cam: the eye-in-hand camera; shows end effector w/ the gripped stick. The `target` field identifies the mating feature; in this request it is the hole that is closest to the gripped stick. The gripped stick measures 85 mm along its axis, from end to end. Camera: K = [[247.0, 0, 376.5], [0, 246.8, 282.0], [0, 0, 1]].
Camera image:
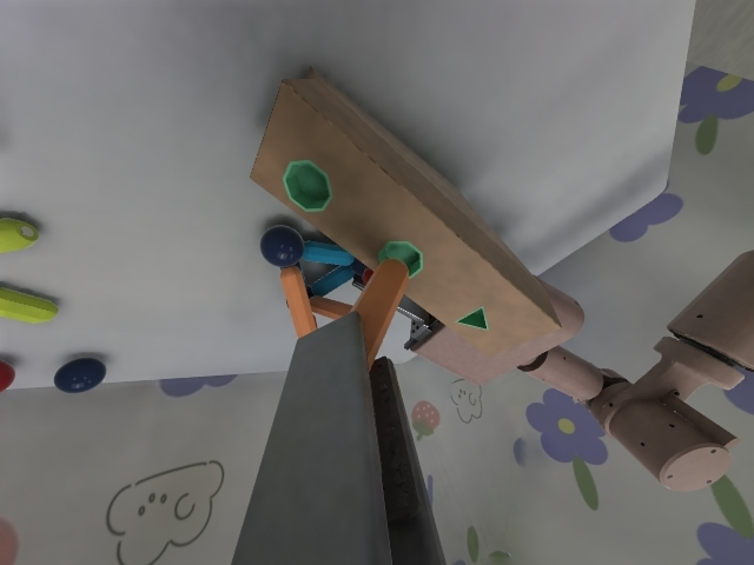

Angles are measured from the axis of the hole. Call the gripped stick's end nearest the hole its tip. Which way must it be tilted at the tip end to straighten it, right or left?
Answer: left
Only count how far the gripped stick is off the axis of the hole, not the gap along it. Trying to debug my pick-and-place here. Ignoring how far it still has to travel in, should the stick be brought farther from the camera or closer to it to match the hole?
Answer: Closer
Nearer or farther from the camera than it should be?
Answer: farther
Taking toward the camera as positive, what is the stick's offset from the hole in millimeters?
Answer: -2 mm
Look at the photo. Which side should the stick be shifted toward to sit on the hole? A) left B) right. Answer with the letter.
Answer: B
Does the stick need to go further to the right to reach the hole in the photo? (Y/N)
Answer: Y
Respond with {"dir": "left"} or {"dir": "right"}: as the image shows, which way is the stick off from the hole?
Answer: {"dir": "left"}
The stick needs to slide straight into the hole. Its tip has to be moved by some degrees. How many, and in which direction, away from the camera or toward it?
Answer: 4.9 degrees, away from the camera.
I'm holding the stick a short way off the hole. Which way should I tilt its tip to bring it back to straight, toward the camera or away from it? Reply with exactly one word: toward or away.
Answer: away
